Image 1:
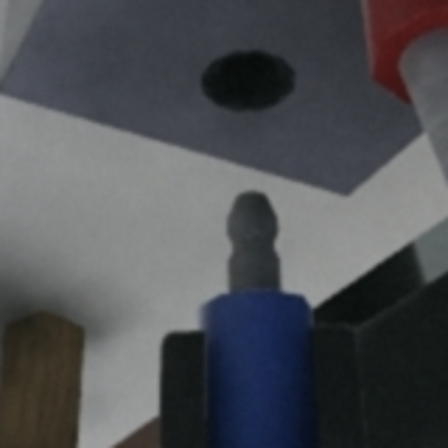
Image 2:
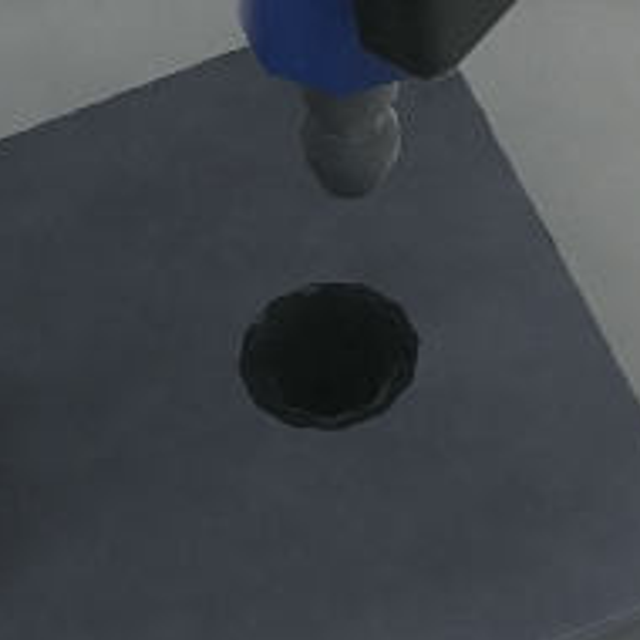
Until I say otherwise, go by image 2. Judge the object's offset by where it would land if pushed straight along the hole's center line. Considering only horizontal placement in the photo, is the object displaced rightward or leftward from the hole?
It's displaced rightward.
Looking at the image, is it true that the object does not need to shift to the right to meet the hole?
Yes
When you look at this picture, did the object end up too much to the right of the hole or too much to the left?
right
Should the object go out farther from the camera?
No
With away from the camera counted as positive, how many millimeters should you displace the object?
-3.9 mm
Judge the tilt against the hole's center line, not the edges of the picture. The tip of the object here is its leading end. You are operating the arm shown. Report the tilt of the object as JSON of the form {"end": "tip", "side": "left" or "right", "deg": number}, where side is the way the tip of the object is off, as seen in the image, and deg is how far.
{"end": "tip", "side": "left", "deg": 6}
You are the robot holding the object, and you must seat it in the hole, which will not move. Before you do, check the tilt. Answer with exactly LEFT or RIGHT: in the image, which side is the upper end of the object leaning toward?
RIGHT
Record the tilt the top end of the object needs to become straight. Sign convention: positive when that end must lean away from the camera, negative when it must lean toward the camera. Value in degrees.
-6°
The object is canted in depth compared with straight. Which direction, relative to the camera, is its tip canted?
Toward the camera
